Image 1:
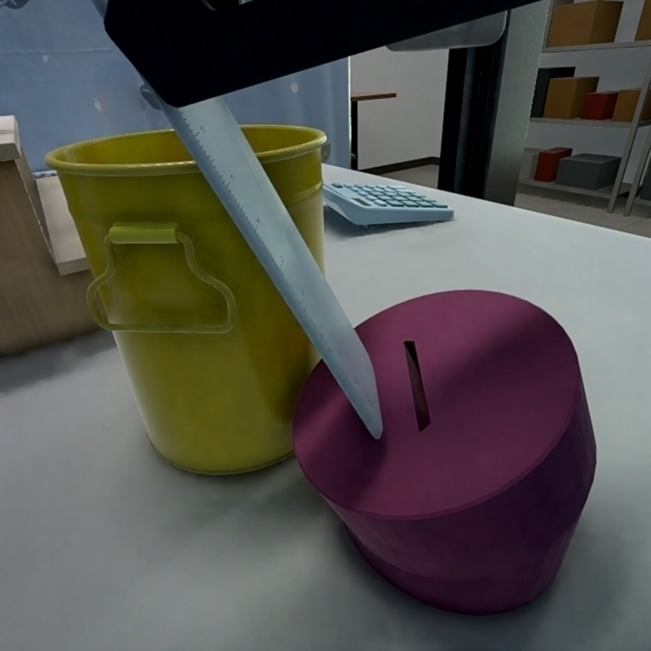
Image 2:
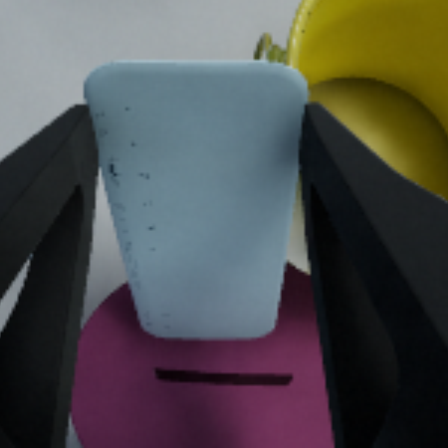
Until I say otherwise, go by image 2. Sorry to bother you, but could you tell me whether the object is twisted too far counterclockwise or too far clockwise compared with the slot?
Counterclockwise
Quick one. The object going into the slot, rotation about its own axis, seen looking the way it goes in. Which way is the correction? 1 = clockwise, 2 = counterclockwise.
1
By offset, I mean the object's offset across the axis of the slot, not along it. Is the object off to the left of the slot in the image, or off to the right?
It's off to the left.
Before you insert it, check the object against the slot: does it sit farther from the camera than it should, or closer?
Farther
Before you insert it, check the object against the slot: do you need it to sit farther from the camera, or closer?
Closer
